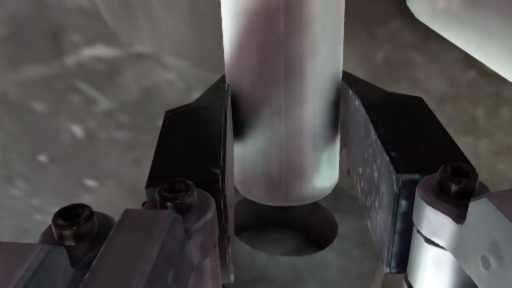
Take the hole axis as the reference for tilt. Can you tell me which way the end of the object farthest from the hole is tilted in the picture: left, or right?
Left
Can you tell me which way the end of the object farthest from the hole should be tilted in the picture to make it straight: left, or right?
Right
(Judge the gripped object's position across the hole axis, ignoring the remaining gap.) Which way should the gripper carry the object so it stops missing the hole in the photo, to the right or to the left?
It should carry it to the right.
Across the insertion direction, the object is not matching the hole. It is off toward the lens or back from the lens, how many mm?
Back from the lens, 6.4 mm.
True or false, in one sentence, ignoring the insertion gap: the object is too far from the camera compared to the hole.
True, it is too far from the camera.
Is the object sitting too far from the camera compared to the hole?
Yes
